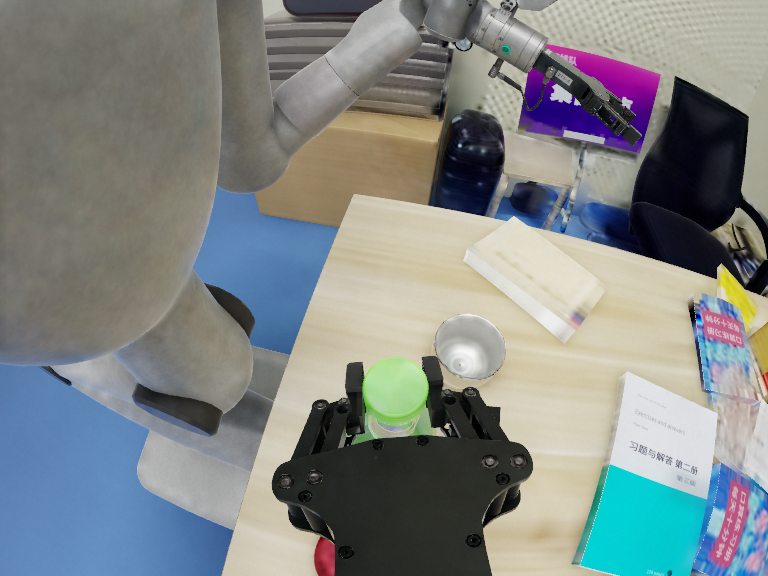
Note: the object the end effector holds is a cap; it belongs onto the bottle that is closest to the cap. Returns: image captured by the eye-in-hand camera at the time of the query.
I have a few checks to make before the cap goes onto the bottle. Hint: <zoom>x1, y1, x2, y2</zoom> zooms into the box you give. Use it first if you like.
<zoom>340, 360, 440, 460</zoom>
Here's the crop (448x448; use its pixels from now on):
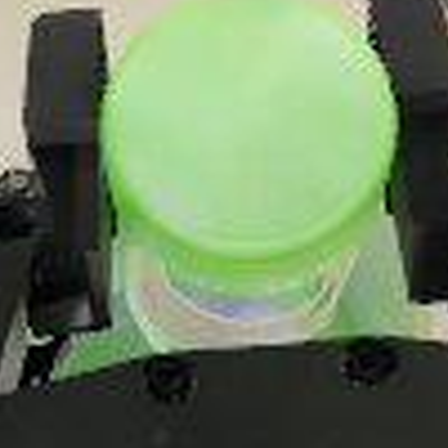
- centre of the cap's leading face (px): [247, 165]
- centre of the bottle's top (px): [248, 228]
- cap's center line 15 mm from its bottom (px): [244, 123]
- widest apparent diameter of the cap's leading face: 277 px
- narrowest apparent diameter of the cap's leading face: 260 px
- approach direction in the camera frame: [-0.04, 0.59, 0.81]
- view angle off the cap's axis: 16°
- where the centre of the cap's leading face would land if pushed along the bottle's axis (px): [242, 186]
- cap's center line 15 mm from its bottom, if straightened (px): [257, 118]
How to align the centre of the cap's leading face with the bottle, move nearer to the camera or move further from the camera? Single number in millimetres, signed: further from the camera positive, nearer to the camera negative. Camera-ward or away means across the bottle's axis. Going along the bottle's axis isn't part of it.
-4.8
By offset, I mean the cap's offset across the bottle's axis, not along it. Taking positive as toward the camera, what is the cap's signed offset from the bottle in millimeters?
-4.8 mm
